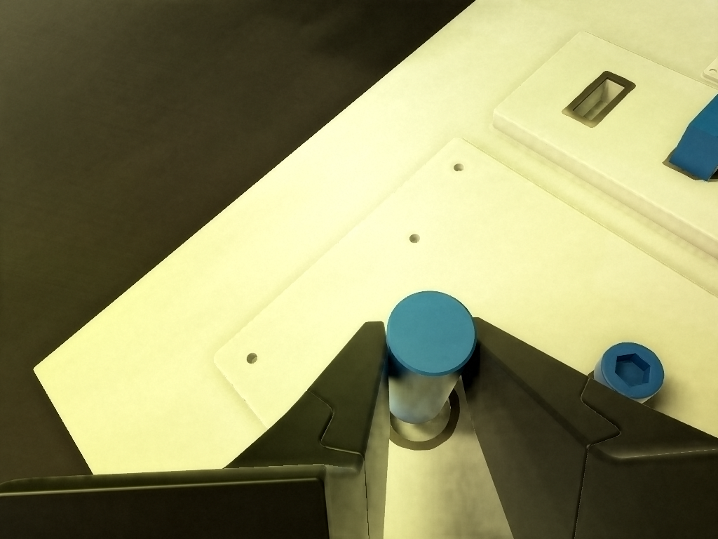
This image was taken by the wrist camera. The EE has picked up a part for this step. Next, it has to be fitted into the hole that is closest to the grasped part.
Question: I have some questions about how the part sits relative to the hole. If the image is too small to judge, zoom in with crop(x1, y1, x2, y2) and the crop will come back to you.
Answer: crop(320, 250, 500, 430)
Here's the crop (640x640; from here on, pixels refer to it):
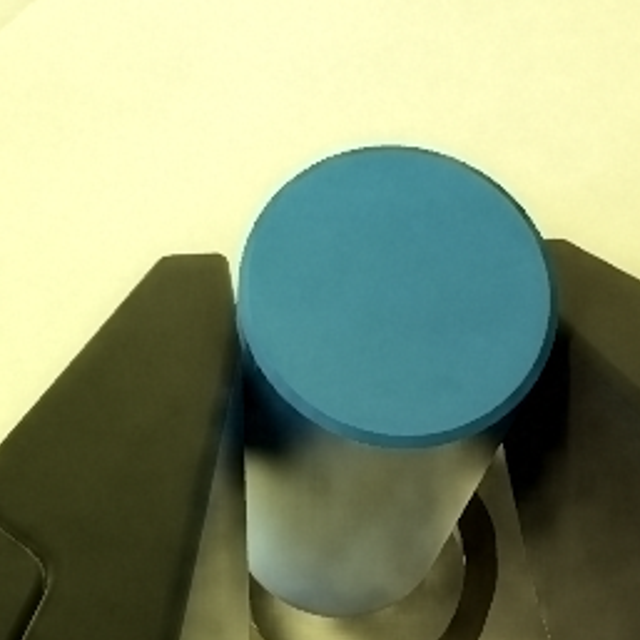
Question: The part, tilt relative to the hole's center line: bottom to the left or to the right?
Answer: Left
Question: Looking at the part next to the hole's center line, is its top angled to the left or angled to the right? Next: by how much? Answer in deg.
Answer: Right, 8°
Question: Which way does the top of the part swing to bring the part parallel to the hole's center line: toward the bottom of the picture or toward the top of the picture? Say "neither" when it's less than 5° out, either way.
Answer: neither
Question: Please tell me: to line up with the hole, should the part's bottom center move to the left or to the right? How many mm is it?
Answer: Right, 0.5 mm
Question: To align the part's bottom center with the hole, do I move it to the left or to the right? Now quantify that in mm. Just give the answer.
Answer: Right, 0.5 mm
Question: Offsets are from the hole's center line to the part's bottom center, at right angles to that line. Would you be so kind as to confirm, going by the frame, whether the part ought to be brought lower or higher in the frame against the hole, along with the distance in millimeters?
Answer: Lower, 3.2 mm
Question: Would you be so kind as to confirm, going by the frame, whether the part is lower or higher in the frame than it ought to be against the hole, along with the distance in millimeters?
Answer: Higher, 3.2 mm
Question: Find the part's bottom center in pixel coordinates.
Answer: (335, 508)
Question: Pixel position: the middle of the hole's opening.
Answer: (348, 561)
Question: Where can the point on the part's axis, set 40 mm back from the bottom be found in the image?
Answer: (382, 343)
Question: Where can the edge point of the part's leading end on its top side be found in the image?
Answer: (330, 402)
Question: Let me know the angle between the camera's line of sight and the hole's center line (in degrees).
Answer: 13°
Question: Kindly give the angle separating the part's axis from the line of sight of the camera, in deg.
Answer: 13°
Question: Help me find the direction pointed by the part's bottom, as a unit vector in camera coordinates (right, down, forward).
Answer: [0.03, 0.44, 0.90]
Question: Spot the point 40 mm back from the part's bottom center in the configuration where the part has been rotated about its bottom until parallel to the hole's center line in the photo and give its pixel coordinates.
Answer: (276, 328)
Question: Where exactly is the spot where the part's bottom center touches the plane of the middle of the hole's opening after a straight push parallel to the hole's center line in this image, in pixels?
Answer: (339, 518)
